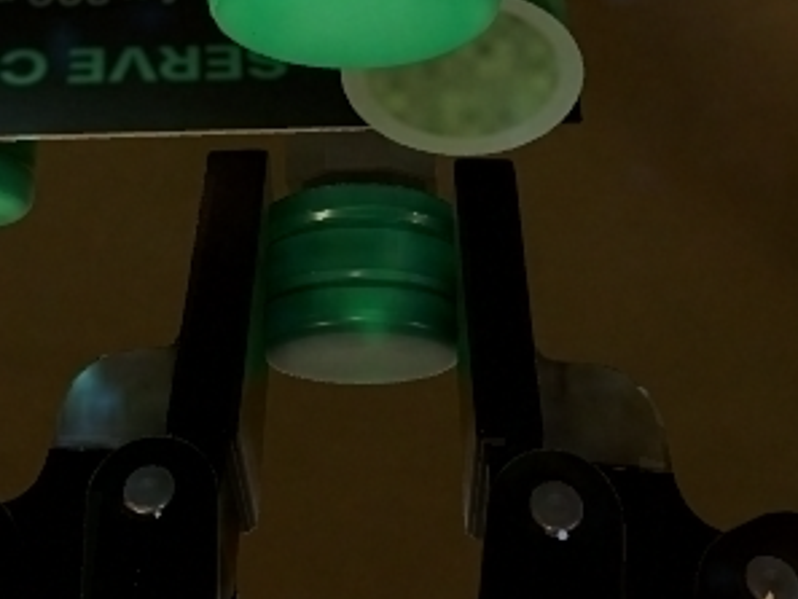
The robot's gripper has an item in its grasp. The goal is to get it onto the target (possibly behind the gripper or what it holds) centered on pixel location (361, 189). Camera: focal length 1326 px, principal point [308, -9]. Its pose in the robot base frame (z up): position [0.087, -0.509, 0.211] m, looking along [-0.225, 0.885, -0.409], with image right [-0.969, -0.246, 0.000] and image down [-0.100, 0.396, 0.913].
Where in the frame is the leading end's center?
[361, 220]
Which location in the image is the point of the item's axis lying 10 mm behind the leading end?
[360, 299]
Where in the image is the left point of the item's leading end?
[259, 219]
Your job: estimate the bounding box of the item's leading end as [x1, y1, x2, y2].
[259, 180, 464, 256]
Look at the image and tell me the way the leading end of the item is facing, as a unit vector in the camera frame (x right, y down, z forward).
[0.03, -0.85, 0.52]
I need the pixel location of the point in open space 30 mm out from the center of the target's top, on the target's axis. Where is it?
[366, 435]
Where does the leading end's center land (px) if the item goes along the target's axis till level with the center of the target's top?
[360, 180]
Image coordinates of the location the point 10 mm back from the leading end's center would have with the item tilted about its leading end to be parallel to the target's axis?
[362, 302]
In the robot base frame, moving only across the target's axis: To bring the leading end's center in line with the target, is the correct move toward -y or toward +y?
+y
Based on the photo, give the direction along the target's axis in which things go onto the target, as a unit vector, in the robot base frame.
[0.00, 0.00, -1.00]
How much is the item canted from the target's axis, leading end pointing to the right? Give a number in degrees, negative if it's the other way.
1
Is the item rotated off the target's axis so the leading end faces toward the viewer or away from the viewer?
Away
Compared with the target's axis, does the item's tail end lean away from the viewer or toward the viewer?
Toward
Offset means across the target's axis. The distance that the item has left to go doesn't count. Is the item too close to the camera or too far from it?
Too close
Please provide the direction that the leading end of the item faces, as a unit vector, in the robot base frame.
[-0.06, 0.11, -0.99]
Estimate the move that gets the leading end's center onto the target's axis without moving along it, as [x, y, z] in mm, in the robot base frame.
[-1.3, 3.8, 0.0]
